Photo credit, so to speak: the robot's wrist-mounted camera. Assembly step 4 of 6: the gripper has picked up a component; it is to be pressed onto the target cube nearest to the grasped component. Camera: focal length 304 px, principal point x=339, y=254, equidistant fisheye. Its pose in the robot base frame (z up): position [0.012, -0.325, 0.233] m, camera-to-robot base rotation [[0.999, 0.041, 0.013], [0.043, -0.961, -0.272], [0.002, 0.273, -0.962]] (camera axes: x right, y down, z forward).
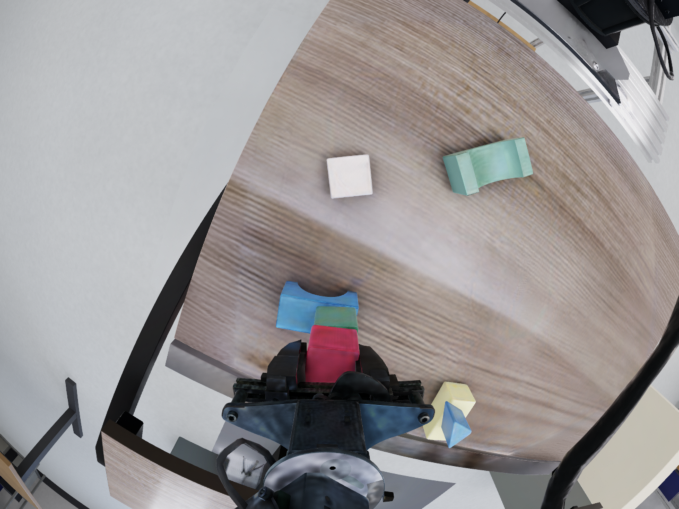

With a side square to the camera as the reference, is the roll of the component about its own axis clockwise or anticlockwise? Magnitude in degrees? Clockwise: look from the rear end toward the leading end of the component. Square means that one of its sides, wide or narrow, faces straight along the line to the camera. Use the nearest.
7° clockwise
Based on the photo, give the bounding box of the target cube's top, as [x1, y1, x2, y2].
[312, 324, 358, 363]
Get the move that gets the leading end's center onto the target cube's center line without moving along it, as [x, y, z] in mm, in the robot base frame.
[2.5, 0.3, 0.0]
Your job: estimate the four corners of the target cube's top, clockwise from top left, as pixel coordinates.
x=313, y=324, x=358, y=326, x=355, y=363, x=312, y=361
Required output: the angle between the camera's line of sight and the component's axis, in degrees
30
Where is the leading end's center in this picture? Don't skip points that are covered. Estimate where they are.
x=331, y=346
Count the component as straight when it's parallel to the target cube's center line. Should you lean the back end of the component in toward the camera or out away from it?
away
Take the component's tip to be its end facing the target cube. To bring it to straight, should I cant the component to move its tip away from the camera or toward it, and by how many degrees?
Tip toward the camera, 4°
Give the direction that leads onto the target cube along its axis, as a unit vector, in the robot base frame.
[0.00, 0.00, -1.00]
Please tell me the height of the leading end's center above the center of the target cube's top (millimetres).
2
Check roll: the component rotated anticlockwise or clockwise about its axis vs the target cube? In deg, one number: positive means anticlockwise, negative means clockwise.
-6
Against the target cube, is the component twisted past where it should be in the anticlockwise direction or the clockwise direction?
clockwise
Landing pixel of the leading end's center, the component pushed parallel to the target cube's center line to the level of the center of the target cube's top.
x=331, y=345
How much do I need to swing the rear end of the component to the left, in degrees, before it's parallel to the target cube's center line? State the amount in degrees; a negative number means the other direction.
1
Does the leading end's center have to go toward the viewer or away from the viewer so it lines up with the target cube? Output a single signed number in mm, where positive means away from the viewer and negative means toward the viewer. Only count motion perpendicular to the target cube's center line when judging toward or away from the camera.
0
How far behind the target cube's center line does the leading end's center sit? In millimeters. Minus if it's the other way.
0
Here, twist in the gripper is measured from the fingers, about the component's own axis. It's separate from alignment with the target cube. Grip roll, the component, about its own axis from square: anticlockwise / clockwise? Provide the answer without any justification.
clockwise
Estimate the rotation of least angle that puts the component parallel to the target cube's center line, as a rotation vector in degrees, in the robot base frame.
[4, -1, 0]
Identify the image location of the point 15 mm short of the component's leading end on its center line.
x=331, y=358
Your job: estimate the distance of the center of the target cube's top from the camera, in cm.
20.6 cm
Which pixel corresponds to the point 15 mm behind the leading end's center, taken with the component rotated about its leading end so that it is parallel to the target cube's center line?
x=330, y=359
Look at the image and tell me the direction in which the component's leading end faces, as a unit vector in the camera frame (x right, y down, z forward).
[-0.02, -0.21, 0.98]
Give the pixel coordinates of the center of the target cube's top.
x=335, y=344
